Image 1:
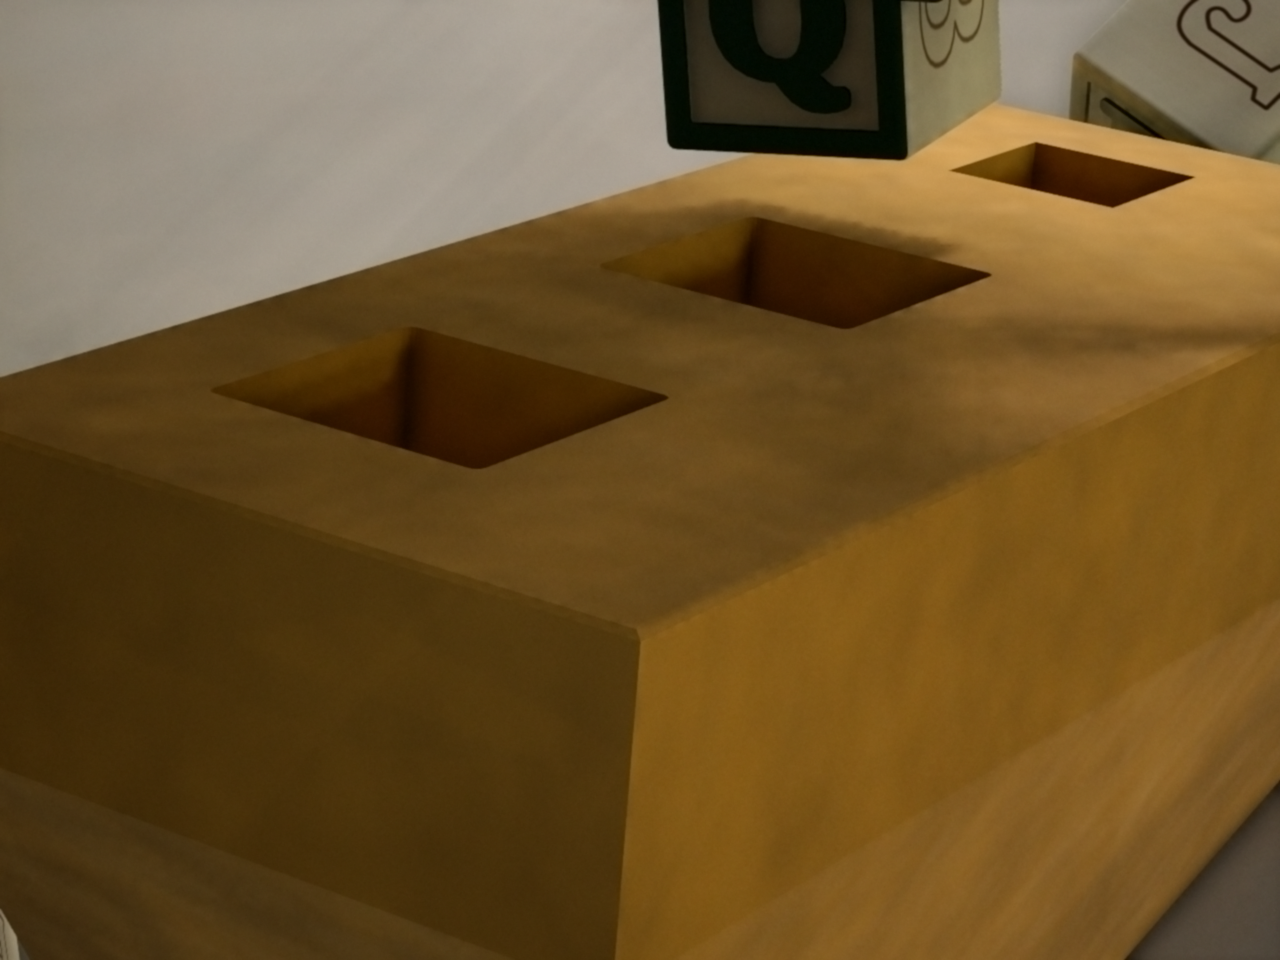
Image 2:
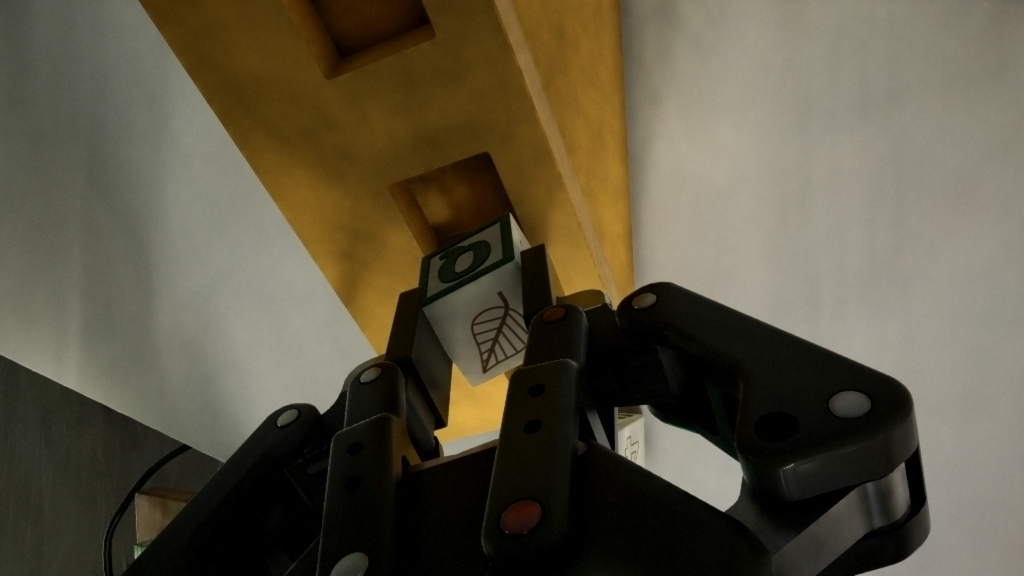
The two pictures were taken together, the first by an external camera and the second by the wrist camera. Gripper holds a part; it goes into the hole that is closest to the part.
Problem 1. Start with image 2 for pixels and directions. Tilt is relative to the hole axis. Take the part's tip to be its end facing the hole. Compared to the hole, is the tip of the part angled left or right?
Left.

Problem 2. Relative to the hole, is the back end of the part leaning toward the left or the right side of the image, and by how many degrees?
Toward the right side, 4 degrees

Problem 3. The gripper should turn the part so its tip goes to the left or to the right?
So the tip goes to the right.

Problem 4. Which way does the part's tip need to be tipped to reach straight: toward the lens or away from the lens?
Toward the lens, by 7°.

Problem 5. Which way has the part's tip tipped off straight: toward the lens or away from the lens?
Away from the lens, by 7°.

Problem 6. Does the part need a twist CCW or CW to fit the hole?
It needs an 8° twist CW.

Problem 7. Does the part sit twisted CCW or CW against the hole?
It sits twisted 8° CCW.

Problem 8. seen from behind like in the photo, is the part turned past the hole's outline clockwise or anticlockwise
anticlockwise

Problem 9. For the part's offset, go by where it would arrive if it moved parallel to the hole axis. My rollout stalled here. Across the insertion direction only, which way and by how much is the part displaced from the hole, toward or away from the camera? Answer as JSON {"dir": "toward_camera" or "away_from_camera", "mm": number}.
{"dir": "away_from_camera", "mm": 10.4}

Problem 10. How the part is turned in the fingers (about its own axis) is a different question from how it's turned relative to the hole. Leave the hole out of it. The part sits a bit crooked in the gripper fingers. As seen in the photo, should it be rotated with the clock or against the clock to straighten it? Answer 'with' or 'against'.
with

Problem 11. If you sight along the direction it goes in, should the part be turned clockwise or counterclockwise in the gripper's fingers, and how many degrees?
Clockwise, 9 degrees

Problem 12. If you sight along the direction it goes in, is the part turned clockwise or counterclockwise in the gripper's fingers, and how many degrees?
Counterclockwise, 9 degrees

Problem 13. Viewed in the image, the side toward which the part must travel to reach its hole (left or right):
Left

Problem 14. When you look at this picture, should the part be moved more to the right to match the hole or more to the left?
left

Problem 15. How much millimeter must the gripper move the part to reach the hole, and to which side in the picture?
11.6 mm to the left
